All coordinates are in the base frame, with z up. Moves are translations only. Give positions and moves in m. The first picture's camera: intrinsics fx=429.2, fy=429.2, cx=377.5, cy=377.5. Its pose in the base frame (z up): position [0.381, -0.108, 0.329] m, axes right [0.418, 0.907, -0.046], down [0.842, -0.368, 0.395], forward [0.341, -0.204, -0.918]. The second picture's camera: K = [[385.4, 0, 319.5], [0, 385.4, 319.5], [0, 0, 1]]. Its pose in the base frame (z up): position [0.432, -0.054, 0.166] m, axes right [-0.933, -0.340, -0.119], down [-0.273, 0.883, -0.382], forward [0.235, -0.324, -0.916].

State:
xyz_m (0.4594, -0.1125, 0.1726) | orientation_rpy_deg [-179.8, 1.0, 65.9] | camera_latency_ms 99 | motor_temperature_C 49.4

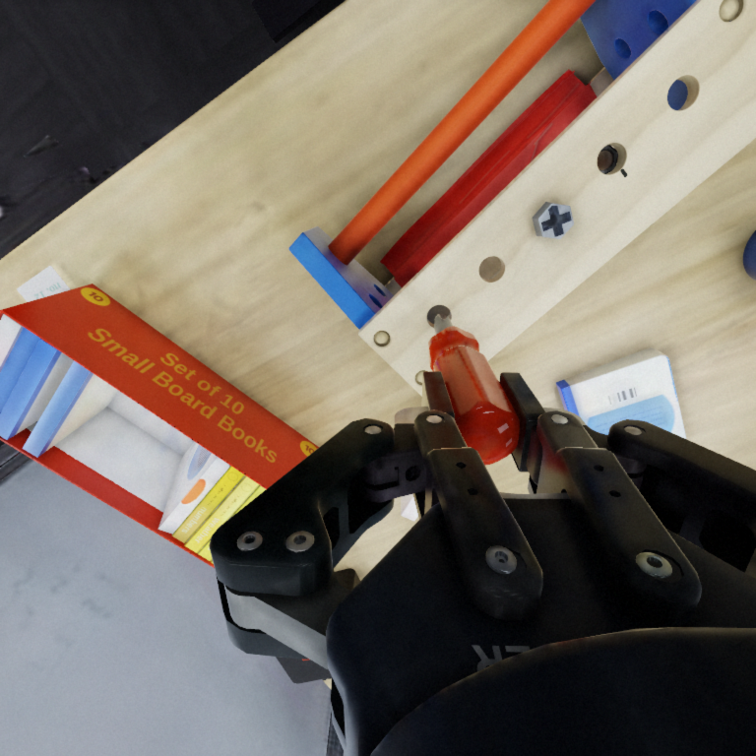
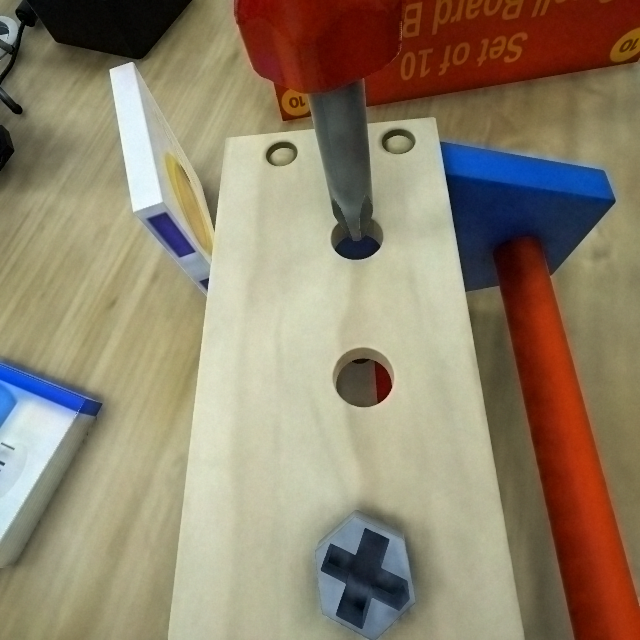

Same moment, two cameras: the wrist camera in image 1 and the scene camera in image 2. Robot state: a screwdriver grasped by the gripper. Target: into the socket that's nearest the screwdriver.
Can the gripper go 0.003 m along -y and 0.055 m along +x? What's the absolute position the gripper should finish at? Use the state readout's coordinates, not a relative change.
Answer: (0.5144, -0.1155, 0.1726)
